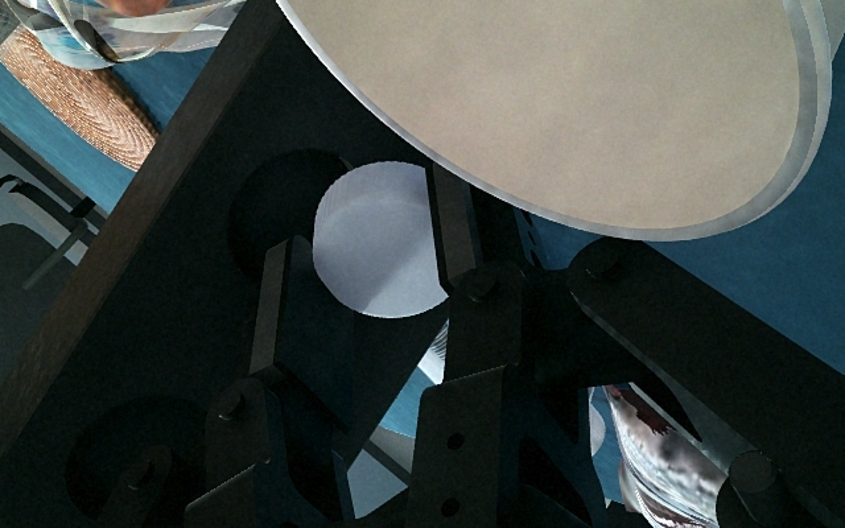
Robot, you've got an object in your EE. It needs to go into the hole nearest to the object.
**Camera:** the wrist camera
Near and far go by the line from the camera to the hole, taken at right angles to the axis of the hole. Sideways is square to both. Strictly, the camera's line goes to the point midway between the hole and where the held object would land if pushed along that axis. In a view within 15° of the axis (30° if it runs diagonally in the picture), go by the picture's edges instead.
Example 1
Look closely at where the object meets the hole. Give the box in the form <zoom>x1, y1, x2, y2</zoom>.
<zoom>120, 50, 570, 500</zoom>
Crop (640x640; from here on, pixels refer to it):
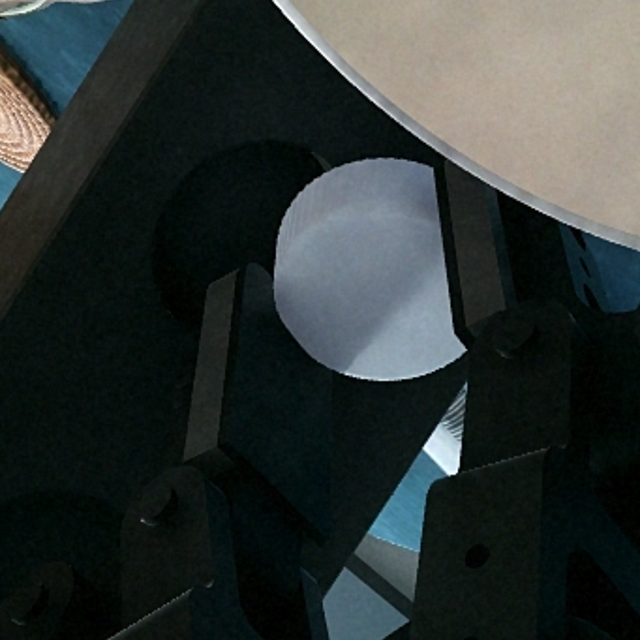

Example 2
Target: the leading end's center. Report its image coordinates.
(385, 251)

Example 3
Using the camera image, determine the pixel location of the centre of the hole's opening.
(257, 246)

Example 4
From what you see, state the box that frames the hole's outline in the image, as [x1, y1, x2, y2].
[150, 139, 355, 346]

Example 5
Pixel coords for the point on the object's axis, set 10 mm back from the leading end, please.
(385, 290)

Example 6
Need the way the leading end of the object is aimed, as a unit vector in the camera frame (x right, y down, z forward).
[-0.02, -0.59, 0.81]

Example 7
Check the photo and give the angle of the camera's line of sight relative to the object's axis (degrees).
33.8°

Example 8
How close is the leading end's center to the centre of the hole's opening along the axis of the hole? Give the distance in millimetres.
18.3 mm

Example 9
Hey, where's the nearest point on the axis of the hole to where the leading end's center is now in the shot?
(306, 287)

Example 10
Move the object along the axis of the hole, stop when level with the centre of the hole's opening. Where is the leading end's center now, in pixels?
(332, 213)

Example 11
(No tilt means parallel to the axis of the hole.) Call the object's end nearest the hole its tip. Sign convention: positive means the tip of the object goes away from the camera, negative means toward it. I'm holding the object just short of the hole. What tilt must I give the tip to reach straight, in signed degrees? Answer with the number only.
-12.0

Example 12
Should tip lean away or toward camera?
toward

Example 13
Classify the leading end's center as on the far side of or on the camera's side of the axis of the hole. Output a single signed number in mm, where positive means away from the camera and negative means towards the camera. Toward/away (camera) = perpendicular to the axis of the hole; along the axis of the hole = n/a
7.0

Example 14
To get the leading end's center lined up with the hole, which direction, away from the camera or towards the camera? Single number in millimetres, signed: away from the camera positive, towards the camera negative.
-7.0

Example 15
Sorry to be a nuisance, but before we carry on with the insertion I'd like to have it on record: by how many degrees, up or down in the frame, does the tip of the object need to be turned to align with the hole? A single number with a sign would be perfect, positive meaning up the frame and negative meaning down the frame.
-27.9°
